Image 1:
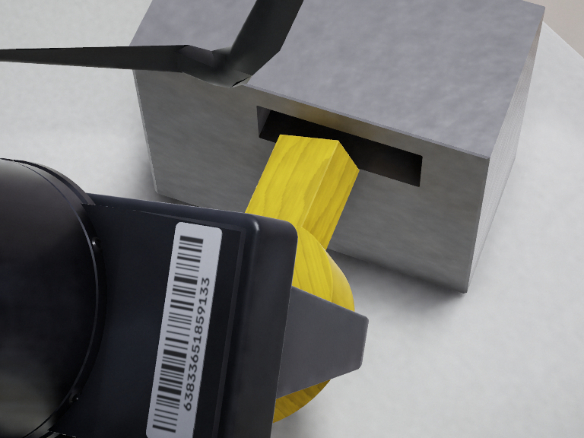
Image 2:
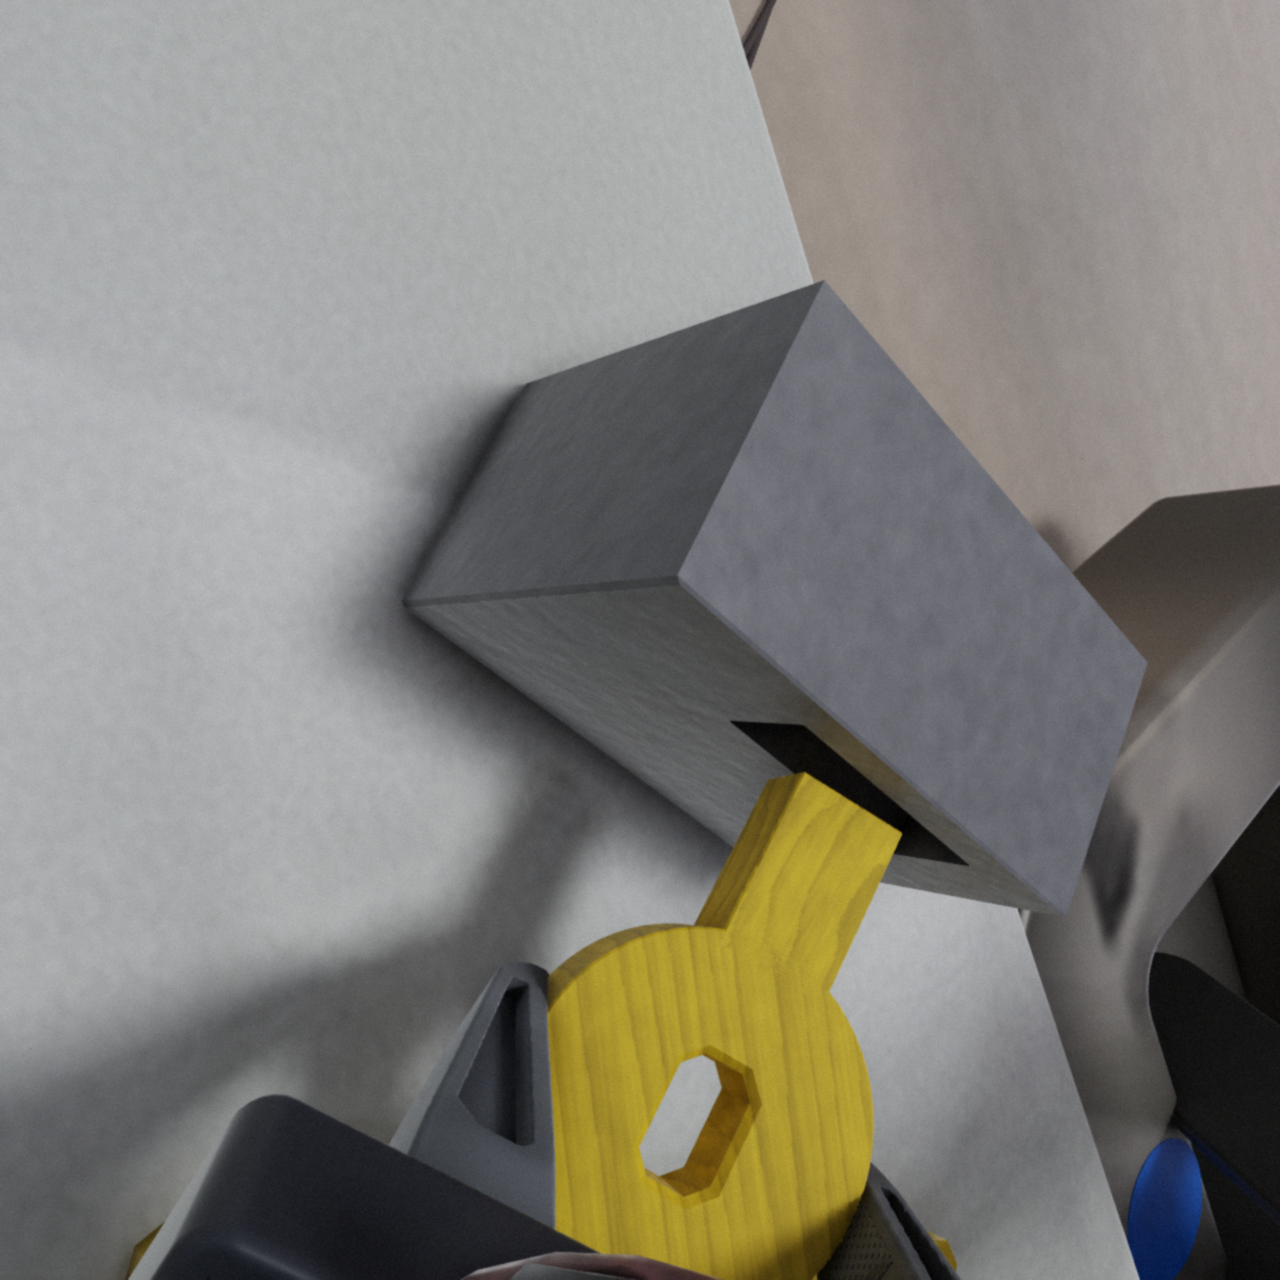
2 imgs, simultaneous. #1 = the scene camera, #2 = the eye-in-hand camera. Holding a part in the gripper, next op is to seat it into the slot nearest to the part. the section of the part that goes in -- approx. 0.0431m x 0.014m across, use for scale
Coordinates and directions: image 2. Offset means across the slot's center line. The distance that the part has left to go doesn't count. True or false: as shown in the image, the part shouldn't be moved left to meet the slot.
True
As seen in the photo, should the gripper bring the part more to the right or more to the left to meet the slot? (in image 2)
It should bring it more to the right.
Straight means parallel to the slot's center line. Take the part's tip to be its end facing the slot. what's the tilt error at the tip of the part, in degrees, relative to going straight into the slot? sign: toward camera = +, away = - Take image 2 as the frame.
+2°
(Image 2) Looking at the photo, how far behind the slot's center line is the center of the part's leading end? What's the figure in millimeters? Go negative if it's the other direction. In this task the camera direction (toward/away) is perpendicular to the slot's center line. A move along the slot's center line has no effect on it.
-3.2
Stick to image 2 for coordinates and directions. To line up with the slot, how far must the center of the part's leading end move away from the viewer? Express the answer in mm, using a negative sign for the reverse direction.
3.2
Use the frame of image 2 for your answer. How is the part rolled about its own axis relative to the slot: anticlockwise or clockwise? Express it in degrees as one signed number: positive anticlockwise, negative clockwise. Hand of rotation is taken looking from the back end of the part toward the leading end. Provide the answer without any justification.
24
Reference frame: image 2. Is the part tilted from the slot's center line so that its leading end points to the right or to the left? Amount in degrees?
4° right
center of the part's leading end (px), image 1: x=319, y=151
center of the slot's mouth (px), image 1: x=338, y=146
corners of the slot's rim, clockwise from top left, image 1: x=256, y=105, x=422, y=156, x=419, y=187, x=258, y=137
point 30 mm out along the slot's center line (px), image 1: x=297, y=242
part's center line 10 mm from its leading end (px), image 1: x=305, y=184
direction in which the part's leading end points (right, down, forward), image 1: [0.37, -0.85, 0.39]
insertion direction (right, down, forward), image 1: [0.35, -0.82, 0.45]
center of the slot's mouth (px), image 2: x=853, y=795
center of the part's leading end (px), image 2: x=833, y=804
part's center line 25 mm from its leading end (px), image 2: x=761, y=953
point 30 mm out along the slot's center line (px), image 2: x=780, y=976
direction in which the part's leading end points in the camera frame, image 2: [0.47, -0.83, 0.30]
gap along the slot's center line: 3.6 mm
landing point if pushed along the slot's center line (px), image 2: x=842, y=784
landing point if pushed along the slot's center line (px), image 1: x=324, y=140
